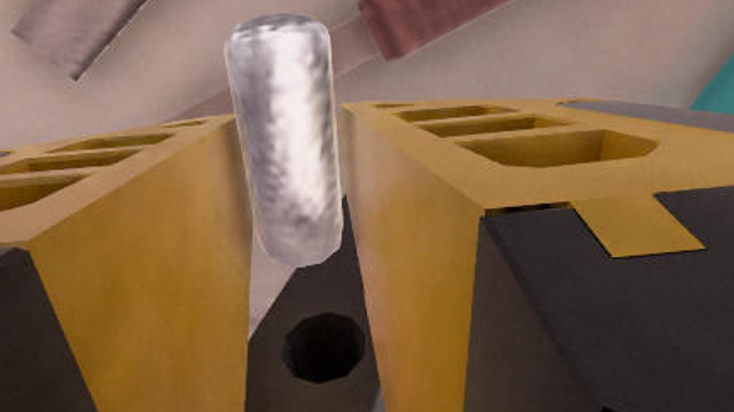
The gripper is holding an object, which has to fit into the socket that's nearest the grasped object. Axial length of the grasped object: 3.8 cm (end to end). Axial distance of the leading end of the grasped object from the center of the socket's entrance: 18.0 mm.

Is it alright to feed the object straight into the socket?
No. Tilt the object's rear end 4.1° to the left and 4.4° away from the viewer, pivoting on its leading end. Shift the object 5.2 mm toward the viewer. Then guide it straight in.
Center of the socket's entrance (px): [323, 345]
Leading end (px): [302, 244]
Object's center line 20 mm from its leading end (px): [289, 140]
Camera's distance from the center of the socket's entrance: 9.8 cm
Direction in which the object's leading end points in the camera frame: [0.08, 0.86, 0.51]
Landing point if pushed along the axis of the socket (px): [319, 322]
